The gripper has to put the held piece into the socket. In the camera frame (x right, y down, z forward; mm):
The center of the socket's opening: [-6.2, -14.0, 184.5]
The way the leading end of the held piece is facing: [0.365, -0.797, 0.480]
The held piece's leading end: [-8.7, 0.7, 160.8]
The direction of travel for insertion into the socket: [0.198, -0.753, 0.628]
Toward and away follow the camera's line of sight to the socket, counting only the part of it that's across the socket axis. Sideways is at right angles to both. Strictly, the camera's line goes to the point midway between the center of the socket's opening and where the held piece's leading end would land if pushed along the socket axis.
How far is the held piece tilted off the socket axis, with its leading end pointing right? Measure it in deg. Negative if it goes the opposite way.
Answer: 8

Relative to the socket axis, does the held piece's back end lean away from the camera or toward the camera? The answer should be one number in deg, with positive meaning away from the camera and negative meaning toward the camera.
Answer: 10

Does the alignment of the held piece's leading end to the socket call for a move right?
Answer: no

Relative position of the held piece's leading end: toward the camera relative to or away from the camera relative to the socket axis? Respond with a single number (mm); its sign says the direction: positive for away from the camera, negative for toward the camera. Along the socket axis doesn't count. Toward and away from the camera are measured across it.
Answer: -9
